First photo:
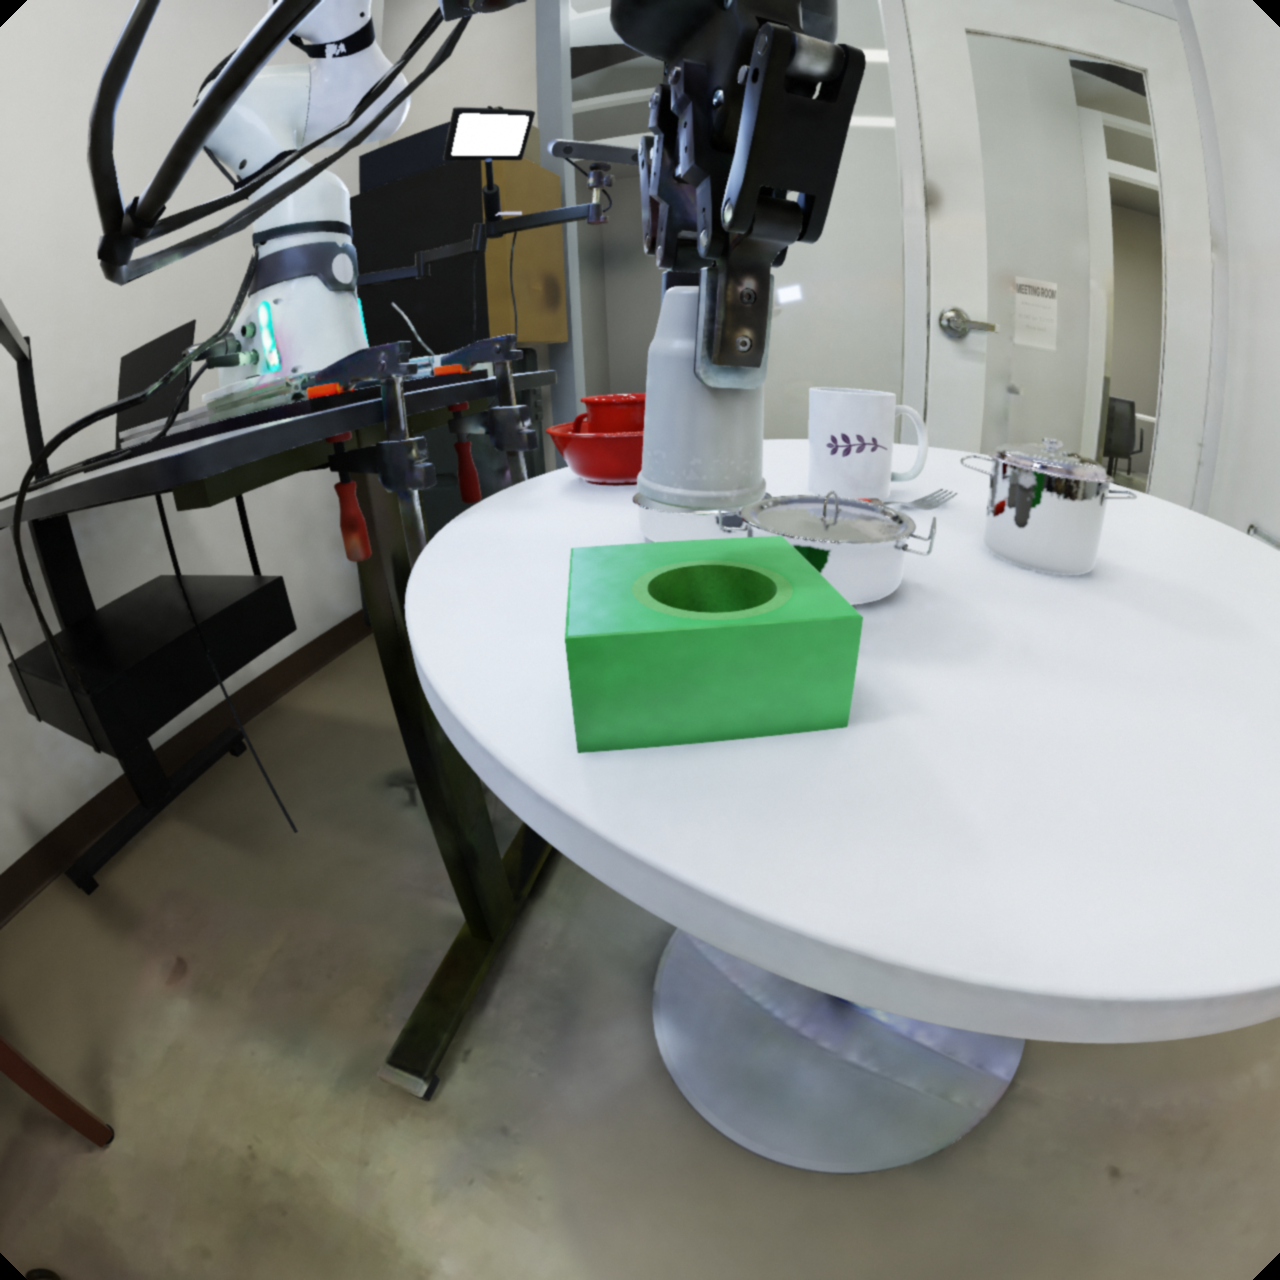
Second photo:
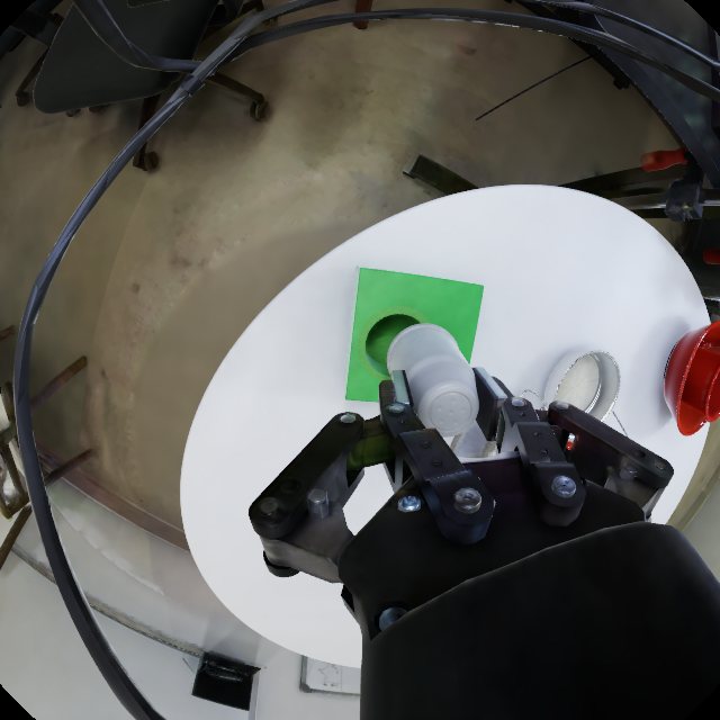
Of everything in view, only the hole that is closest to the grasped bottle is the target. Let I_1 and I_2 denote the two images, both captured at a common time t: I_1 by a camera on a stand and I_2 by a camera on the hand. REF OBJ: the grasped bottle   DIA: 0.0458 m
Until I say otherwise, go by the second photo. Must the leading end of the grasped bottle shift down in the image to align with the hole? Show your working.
Leading end at (423, 358), hole at (397, 346)
Gap along the axis ≈ 33.3 mm
Pushed straight in, it lands at (411, 344)
Its miss has a component of 1.3 px up in the image
Scale that way ≈ 1.35 px/mm
Offset = 1.3 / 1.35 = 1.0 mm
Final answer: yes
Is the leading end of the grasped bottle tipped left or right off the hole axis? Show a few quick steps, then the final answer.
Leading end at (423, 358)
50 mm back along its center line: (439, 391)
If it were straight, that would be at (448, 389)
The difference has a component of 8.1 px left
At about 1.93 px/mm, that's 8.1 / 1.93 = 4.2 mm
Its back end leans asin(4.2 / 50) = 5° that way, so its leading end points right
Final answer: right
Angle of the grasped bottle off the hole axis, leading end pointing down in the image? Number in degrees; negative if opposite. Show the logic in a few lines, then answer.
Leading end at (423, 358)
50 mm back along its center line: (439, 391)
If it were straight, that would be at (448, 389)
The difference has a component of 2.6 px down in the image
At about 1.9 px/mm, that's 2.6 / 1.9 = 1.4 mm
Its back end leans asin(1.4 / 50) = 2° that way, so its leading end points up in the image
Final answer: -2
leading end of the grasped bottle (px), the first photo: (701, 490)
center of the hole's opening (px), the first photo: (712, 586)
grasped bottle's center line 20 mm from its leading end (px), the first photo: (703, 436)
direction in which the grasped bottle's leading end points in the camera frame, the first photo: [0.00, 0.86, 0.51]
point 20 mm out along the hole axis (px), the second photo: (403, 354)
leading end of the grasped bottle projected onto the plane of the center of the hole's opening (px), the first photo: (701, 577)
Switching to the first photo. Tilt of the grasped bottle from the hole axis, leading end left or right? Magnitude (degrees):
3 deg left
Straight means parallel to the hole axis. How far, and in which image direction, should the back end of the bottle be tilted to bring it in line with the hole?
3° to the left
